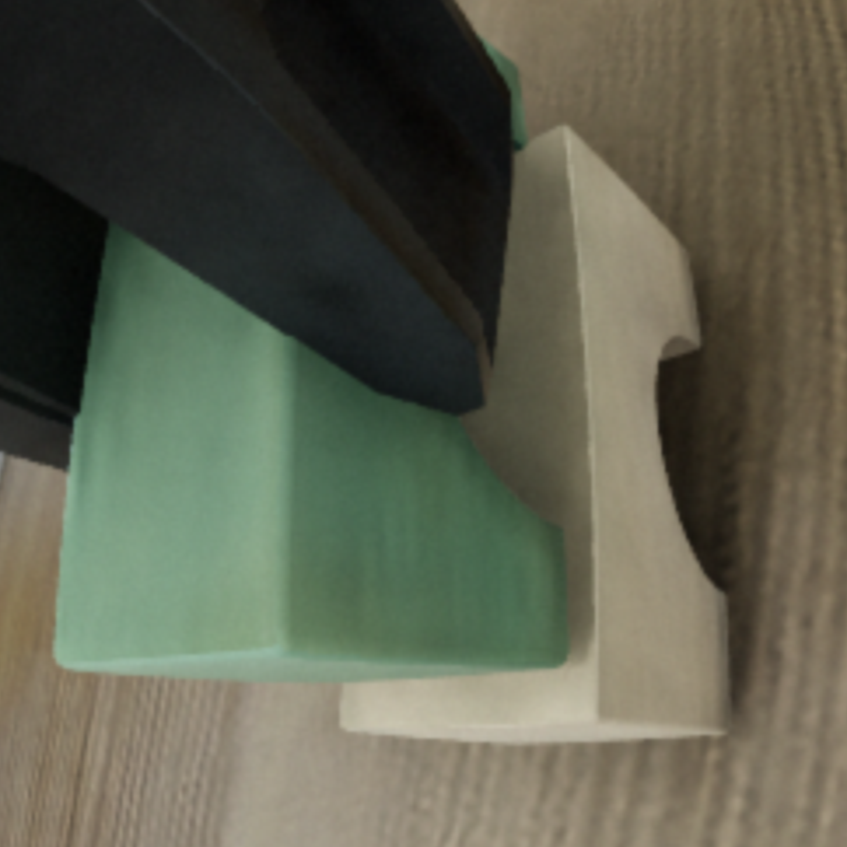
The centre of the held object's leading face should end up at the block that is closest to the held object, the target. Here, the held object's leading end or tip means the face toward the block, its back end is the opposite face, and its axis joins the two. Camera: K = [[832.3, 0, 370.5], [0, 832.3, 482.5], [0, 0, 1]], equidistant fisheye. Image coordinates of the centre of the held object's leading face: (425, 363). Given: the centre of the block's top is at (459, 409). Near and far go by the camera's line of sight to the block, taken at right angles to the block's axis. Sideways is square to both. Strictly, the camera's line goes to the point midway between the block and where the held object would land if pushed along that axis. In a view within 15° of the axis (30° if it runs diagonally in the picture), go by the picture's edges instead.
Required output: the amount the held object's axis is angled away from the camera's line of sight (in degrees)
48 deg

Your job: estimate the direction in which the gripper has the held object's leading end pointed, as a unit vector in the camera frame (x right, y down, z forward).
[0.72, 0.20, 0.67]

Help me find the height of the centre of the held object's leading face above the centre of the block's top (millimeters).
3.8 mm

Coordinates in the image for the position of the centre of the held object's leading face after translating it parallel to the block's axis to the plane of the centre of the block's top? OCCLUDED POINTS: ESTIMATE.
(449, 377)

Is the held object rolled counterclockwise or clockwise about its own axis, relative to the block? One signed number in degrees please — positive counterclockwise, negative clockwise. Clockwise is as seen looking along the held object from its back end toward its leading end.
0

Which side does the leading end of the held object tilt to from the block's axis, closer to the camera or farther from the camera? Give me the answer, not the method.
farther

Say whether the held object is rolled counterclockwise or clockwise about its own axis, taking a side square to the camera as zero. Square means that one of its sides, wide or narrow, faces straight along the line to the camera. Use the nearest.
counterclockwise

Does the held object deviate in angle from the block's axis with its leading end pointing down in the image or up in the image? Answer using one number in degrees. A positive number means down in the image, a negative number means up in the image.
-4

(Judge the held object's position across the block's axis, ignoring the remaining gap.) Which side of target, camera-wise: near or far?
Far.

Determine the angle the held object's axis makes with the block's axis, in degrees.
5 deg

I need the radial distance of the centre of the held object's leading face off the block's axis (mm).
4.2 mm
